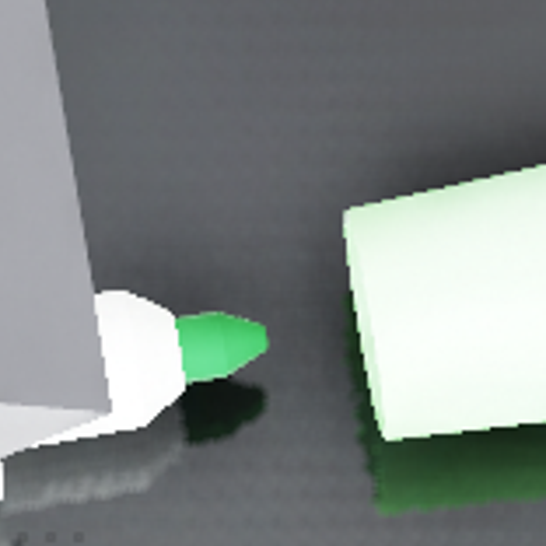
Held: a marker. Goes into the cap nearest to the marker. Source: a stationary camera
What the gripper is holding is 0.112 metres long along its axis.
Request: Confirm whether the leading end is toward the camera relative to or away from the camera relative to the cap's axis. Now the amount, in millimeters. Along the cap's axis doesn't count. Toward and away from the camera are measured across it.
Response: Hard to tell from this view: somewhere between 3.0 mm toward and 14.0 mm away. I'd look again from closer, or from another side.

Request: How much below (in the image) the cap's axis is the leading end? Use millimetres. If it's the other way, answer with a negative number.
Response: -0.4

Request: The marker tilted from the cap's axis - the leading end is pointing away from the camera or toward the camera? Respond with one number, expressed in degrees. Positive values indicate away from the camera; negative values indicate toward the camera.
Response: 1
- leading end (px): [266, 336]
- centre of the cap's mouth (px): [365, 325]
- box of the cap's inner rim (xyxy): [346, 220, 383, 429]
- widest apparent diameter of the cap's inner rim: 212 px
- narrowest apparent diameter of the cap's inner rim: 12 px
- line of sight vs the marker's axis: 87°
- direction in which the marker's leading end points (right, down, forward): [0.98, -0.16, 0.11]
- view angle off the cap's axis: 87°
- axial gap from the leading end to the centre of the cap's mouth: 6.6 mm
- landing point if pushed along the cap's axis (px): [362, 320]
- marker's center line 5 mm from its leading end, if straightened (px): [192, 349]
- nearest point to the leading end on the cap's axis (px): [268, 341]
